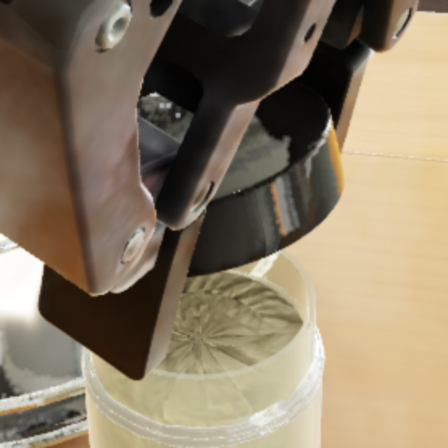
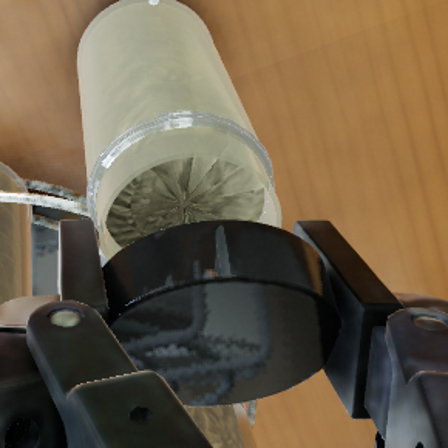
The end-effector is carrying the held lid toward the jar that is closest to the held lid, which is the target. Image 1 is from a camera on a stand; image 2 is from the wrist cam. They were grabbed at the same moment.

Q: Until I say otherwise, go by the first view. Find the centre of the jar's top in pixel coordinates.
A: (199, 298)

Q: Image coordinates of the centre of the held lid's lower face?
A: (209, 202)

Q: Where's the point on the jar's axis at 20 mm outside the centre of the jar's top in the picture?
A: (197, 209)

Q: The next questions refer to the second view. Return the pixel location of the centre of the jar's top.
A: (190, 229)

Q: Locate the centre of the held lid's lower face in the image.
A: (207, 291)

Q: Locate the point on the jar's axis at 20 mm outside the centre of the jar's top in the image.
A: (207, 293)

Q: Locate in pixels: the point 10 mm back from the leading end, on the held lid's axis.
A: (215, 338)

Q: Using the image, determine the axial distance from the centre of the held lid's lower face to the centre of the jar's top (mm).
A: 21.9 mm

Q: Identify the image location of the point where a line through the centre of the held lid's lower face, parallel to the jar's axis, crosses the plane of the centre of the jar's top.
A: (188, 221)

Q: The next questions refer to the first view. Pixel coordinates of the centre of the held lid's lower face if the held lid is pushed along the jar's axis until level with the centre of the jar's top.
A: (211, 301)

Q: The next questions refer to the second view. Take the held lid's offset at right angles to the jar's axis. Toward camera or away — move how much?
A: 2.2 mm away from the camera.

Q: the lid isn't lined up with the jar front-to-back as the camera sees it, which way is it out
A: forward, toward the camera

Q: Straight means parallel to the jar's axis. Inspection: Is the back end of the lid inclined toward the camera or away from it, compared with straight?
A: The back end is inclined 14° away from the camera.

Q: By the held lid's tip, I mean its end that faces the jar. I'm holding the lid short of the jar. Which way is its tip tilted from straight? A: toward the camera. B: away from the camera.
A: A

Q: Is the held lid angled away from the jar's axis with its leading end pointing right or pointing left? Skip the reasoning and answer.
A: right

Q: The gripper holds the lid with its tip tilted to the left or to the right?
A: The tip is tilted to the right.

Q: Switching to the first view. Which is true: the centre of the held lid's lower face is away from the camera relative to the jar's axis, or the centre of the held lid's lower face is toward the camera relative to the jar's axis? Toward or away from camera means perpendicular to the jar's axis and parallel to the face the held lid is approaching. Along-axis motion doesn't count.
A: toward
